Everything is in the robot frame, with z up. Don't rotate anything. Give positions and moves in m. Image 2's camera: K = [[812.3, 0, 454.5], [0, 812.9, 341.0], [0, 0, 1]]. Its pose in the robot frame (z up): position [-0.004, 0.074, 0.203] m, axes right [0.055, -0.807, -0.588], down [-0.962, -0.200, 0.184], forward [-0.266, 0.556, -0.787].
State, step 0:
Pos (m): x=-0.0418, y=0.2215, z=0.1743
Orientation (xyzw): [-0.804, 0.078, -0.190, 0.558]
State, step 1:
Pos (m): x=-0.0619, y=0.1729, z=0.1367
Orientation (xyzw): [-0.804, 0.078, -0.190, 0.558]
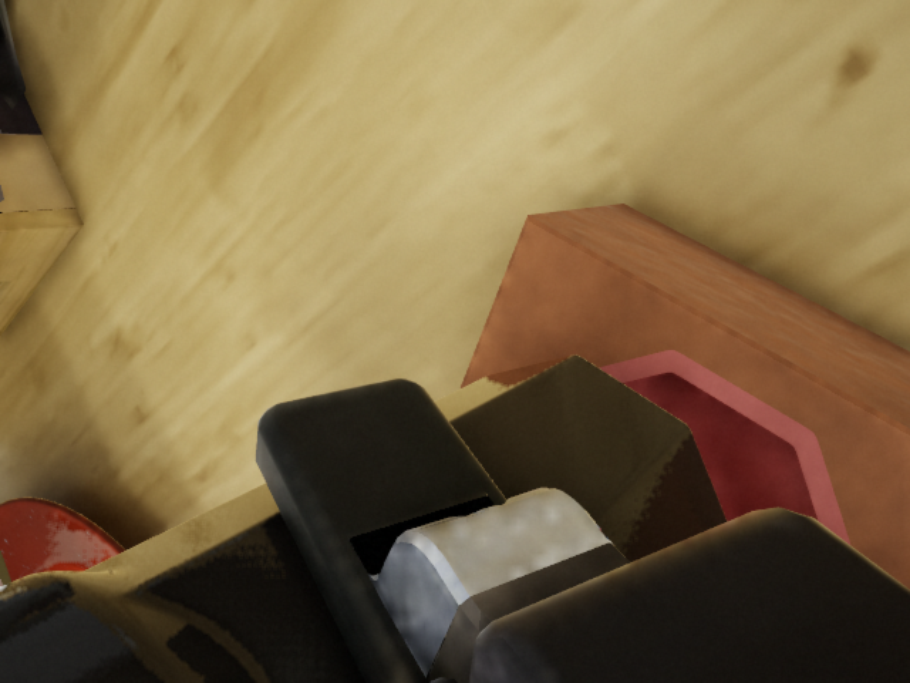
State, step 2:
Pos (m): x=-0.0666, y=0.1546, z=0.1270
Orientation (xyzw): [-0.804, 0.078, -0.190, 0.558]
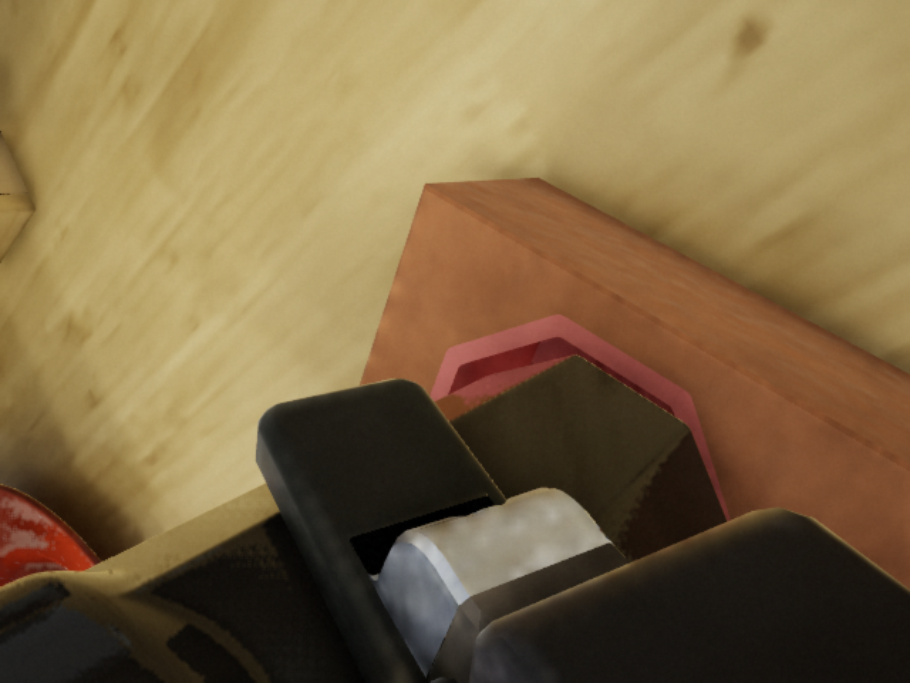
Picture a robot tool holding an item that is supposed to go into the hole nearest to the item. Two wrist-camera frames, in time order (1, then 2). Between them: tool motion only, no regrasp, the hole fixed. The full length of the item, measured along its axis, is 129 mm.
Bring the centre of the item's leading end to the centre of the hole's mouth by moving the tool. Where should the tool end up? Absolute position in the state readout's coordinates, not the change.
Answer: x=-0.0732, y=0.1656, z=0.1189
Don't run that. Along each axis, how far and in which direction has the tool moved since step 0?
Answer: x=-0.0248, y=-0.0669, z=-0.0473
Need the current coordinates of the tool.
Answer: x=-0.0666, y=0.1546, z=0.1270
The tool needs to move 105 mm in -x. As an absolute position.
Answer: x=-0.1716, y=0.1546, z=0.1270
